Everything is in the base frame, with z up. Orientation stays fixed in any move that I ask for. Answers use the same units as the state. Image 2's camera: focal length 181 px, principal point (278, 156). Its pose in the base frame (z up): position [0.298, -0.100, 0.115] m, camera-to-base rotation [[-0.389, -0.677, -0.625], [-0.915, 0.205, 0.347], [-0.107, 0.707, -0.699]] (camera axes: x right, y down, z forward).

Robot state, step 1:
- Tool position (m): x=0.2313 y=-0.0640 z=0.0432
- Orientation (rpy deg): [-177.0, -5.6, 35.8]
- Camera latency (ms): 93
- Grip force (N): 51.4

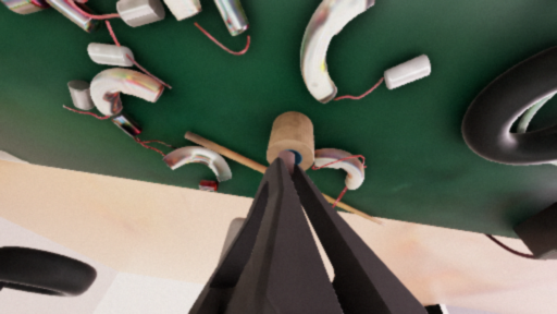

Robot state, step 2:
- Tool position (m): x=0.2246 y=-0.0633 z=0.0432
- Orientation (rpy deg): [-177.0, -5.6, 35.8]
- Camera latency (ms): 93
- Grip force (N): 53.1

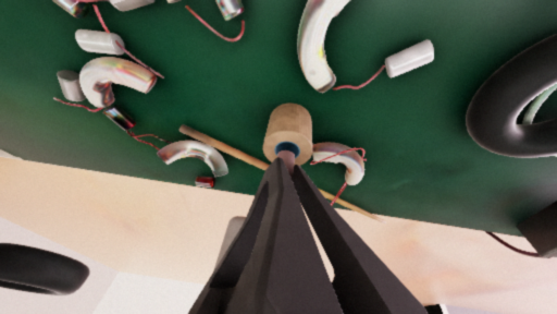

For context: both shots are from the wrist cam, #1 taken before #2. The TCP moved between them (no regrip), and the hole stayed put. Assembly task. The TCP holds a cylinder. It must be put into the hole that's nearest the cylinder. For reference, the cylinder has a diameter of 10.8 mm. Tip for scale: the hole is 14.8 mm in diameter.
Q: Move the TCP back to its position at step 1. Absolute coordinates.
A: x=0.2313 y=-0.0640 z=0.0432
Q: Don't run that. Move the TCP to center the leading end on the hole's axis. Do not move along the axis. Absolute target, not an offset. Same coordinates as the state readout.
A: x=0.2250 y=-0.0637 z=0.0432
